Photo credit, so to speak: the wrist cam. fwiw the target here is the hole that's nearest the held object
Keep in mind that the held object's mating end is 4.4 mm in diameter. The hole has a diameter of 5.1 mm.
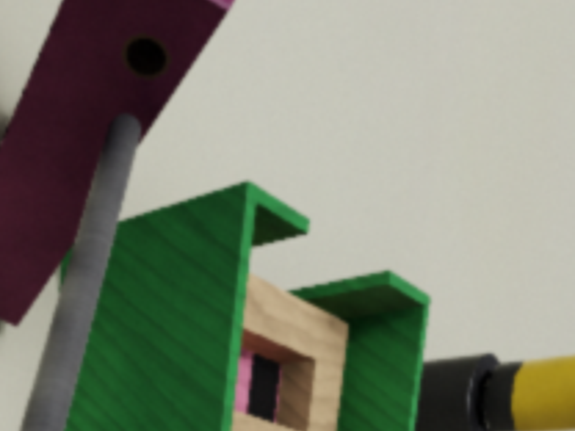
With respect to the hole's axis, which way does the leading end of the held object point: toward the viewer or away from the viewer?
Away
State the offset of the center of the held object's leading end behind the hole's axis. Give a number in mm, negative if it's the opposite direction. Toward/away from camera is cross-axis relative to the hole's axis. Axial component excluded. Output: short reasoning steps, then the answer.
Leading end at (126, 124), hole at (145, 57)
Gap along the axis ≈ 1.5 mm
Pushed straight in, it lands at (130, 114)
Its miss has a component of 58.7 px away from the viewer
Scale that way ≈ 6.37 px/mm
Offset = 58.7 / 6.37 = 9.2 mm
So: 9.2
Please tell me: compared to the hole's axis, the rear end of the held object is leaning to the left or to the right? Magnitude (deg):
Right, 4°
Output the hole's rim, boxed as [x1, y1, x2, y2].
[126, 38, 165, 75]
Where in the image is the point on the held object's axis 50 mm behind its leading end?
(56, 376)
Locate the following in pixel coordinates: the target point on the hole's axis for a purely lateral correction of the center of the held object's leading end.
(141, 67)
